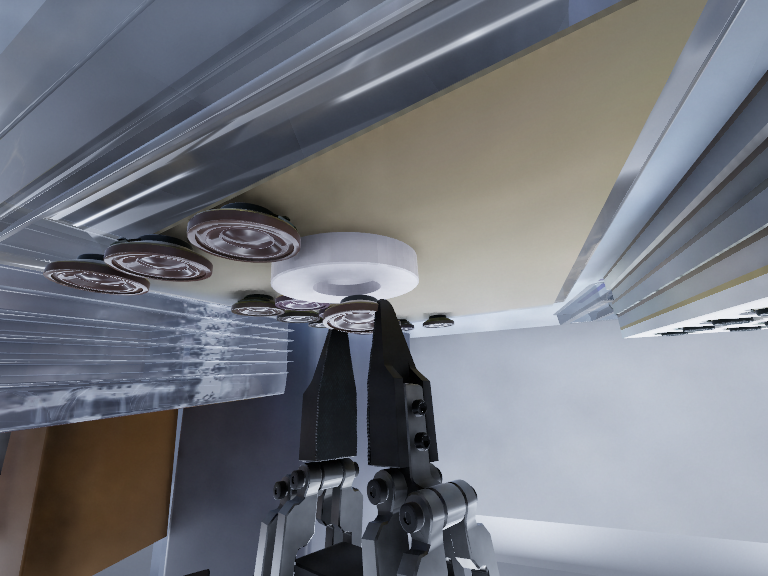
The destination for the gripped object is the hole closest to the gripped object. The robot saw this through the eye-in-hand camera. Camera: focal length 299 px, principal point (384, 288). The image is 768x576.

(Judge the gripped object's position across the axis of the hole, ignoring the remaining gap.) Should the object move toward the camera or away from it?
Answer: away
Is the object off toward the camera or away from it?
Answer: toward
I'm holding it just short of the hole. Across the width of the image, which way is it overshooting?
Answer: To the right.
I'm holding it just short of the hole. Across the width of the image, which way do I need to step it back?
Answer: To the left.
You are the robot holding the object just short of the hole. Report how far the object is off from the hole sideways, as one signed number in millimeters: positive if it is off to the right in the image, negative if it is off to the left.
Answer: +6 mm
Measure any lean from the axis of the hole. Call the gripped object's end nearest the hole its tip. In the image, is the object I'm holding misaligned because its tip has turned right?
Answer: Yes
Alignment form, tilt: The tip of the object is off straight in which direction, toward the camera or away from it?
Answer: The tip is off straight by 9° away from the camera.
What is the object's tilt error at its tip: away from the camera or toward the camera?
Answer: The tip is off by 9° away from the camera.
